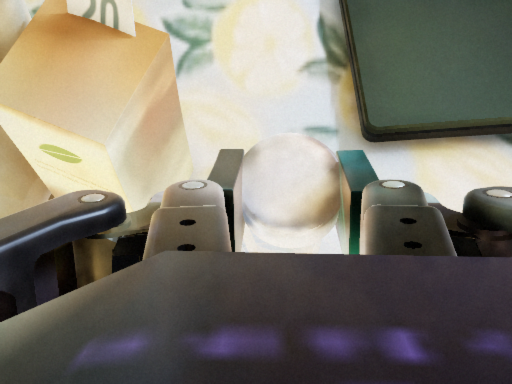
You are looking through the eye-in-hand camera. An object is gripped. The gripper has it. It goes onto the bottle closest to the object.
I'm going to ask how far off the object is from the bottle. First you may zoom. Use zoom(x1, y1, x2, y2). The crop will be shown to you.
zoom(180, 110, 370, 300)
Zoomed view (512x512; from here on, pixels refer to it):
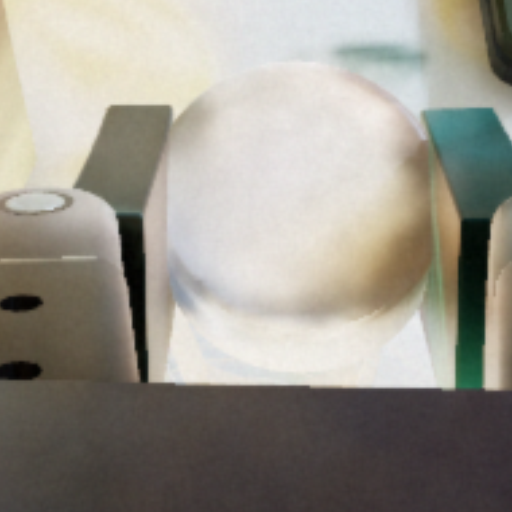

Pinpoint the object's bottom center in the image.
[296, 242]

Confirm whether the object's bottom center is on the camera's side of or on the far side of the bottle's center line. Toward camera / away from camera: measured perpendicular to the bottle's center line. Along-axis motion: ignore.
far side

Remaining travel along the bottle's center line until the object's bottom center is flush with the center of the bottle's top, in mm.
3 mm

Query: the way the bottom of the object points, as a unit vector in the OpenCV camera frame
[0.04, 0.36, 0.93]

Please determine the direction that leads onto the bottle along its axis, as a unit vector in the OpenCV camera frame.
[-0.01, 0.42, 0.91]

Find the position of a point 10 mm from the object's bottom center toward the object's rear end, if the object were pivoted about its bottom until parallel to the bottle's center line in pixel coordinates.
[303, 200]

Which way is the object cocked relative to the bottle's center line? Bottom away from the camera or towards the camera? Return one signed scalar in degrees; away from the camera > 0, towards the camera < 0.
4.5

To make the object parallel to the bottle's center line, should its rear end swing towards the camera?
no

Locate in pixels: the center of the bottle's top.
[276, 298]

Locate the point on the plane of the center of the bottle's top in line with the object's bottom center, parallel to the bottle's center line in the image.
[294, 255]

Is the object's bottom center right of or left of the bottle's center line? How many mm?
1 mm right
